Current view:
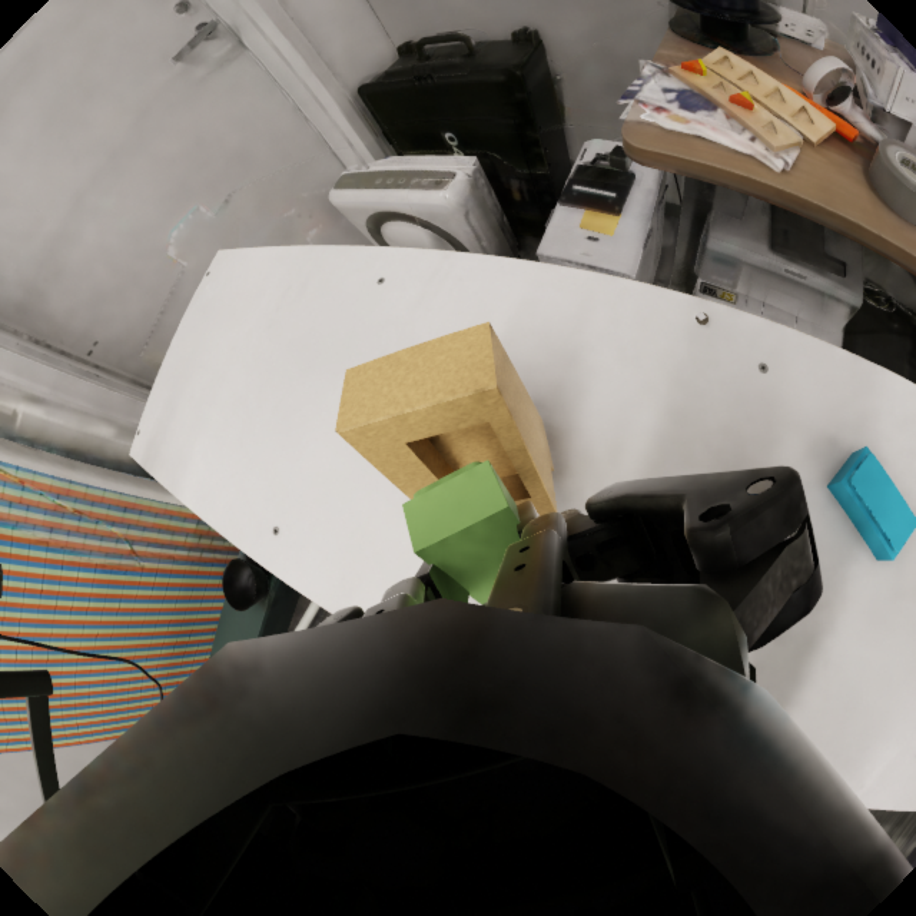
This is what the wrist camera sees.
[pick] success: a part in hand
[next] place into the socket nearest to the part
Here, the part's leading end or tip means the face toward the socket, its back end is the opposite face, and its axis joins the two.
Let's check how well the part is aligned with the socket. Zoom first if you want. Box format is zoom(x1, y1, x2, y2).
zoom(350, 310, 670, 630)
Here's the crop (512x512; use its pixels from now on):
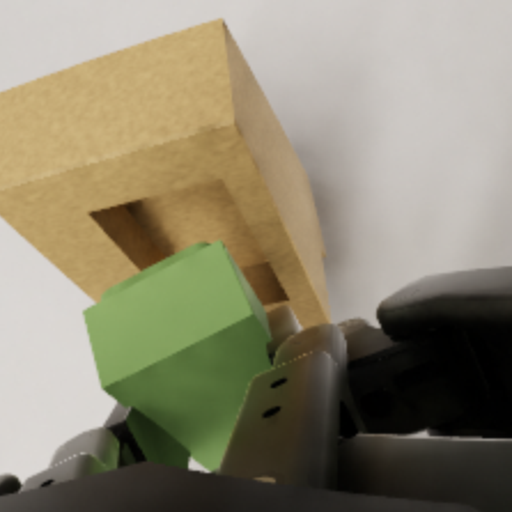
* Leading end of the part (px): (201, 328)
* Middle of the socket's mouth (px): (201, 262)
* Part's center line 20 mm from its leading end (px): (227, 398)
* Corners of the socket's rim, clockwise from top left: (87, 213), (221, 178), (289, 300), (186, 320)
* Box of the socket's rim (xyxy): [87, 178, 289, 320]
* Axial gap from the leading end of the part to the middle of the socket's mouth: 21.4 mm
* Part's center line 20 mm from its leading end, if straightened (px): (205, 408)
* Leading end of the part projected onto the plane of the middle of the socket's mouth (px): (197, 252)
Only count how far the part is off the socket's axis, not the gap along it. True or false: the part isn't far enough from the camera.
True
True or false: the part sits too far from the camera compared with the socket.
False
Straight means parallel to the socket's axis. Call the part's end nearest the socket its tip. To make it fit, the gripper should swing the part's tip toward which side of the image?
Right
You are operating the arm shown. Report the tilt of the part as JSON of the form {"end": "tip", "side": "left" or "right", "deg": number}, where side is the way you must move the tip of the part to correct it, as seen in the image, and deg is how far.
{"end": "tip", "side": "right", "deg": 15}
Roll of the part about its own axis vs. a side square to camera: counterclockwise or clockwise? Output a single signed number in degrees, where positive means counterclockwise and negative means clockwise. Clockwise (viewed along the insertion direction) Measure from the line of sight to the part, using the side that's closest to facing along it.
11
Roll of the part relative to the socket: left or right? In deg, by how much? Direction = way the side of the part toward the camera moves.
Left, 1°
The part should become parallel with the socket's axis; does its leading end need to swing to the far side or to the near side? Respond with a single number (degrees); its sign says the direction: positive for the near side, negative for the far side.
11
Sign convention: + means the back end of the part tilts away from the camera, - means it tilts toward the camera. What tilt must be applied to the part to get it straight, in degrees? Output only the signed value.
+11
